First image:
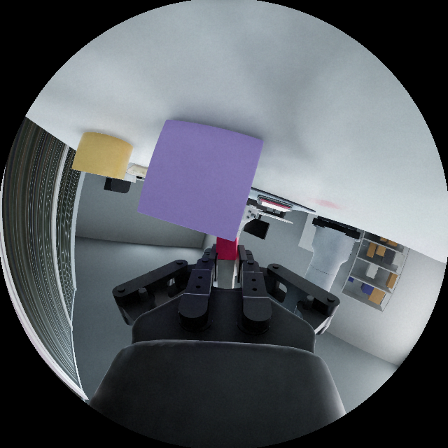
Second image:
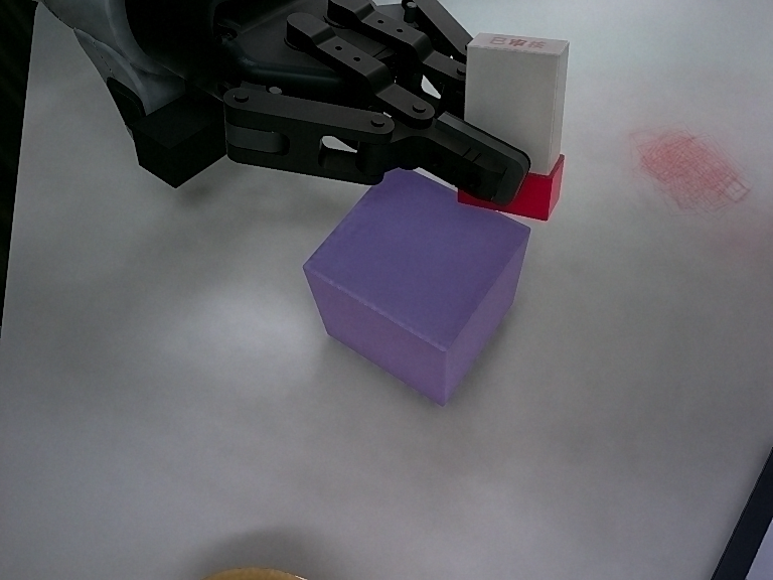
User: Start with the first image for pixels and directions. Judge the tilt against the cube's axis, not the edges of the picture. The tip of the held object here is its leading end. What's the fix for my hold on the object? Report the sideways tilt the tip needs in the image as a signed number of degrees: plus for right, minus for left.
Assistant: 14°
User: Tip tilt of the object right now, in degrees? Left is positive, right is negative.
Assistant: +14°
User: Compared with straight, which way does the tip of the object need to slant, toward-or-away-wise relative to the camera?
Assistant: Toward the camera
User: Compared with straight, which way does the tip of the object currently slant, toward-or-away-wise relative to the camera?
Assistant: Away from the camera
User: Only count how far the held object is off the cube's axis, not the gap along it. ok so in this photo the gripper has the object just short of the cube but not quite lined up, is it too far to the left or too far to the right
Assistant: too far to the right
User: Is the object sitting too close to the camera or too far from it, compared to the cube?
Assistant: Too far
